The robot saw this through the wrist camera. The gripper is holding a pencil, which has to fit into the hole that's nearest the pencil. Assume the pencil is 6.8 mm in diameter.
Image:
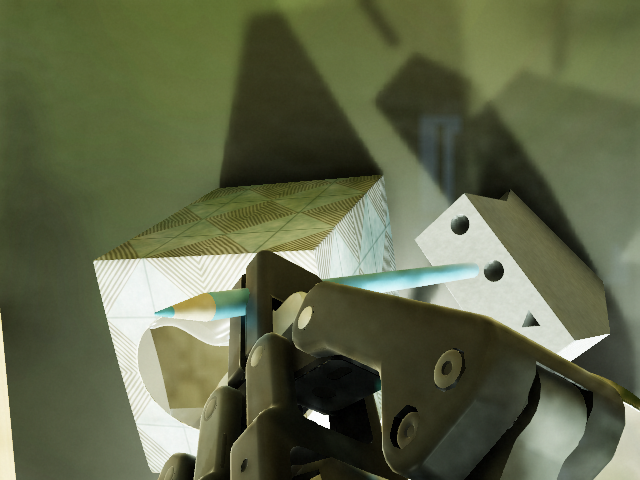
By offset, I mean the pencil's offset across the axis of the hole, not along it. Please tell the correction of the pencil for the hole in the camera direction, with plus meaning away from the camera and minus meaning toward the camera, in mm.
-2 mm

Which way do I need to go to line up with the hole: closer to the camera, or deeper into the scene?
Closer to the camera.

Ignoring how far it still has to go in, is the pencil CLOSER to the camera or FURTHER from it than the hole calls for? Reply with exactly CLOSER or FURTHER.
FURTHER

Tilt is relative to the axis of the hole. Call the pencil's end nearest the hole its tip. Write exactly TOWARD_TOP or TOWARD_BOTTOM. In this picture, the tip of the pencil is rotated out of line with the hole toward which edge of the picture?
TOWARD_TOP

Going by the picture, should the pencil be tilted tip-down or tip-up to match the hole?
tip-down

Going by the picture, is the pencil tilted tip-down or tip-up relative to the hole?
tip-up

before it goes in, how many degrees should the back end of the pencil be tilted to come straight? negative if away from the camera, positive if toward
-4°
